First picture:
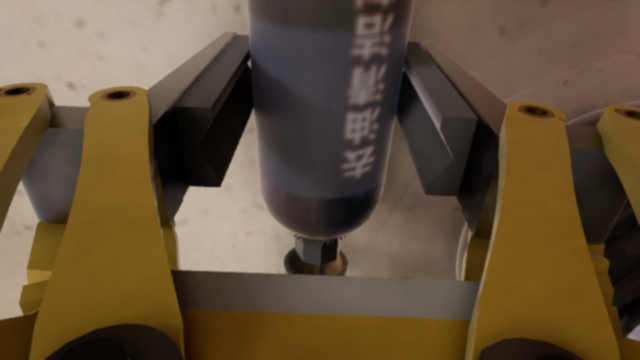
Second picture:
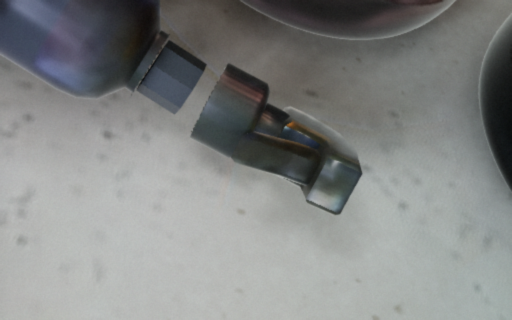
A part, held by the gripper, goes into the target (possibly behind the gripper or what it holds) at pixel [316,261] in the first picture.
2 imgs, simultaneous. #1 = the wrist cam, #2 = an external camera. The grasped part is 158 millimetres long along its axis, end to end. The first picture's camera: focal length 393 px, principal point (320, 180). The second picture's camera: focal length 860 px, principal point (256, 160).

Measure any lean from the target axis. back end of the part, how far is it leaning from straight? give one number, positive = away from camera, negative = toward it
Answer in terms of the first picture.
-8°
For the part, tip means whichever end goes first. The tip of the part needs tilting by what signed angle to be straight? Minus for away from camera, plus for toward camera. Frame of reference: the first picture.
+8°
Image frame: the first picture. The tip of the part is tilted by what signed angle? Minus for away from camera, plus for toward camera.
-8°
